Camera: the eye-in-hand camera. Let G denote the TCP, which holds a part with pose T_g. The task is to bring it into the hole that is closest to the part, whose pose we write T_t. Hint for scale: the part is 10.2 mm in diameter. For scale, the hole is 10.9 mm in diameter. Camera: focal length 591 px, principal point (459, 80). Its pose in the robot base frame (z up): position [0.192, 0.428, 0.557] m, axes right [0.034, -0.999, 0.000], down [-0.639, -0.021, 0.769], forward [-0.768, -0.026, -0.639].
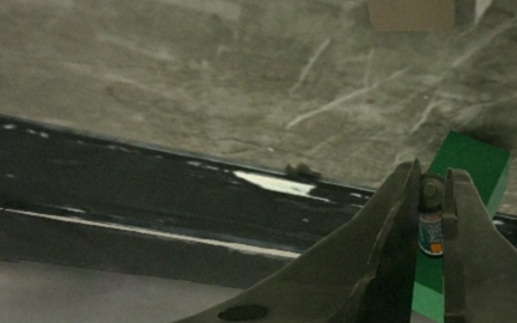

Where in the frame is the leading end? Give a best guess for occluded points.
(435, 237)
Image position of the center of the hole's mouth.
(435, 241)
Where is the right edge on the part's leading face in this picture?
(452, 237)
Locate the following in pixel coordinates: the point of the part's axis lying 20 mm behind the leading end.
(433, 219)
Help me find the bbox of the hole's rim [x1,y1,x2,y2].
[417, 224, 453, 258]
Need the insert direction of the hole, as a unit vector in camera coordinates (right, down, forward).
[-0.02, 0.64, 0.77]
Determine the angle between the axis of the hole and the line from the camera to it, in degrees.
25°
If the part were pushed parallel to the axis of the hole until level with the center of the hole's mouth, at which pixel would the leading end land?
(435, 242)
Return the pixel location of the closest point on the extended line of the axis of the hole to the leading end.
(435, 236)
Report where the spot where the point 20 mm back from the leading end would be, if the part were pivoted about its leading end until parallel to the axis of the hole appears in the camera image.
(434, 205)
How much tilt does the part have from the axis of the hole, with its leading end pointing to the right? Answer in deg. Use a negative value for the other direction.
1
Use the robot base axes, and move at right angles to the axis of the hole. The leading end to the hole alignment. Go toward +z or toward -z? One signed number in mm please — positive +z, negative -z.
-0.4
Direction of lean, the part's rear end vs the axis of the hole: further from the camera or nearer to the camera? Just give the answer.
Nearer
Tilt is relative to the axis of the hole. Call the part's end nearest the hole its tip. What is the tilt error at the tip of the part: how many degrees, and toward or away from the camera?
11° away from the camera
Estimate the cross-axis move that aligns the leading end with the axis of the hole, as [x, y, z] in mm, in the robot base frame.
[0.0, 0.0, -0.4]
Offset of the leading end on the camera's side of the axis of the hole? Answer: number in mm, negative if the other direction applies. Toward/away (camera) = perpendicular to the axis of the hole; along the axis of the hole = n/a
0.4
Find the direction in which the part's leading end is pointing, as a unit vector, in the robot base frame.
[-0.98, -0.03, -0.19]
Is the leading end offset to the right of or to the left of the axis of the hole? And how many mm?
0.0 mm
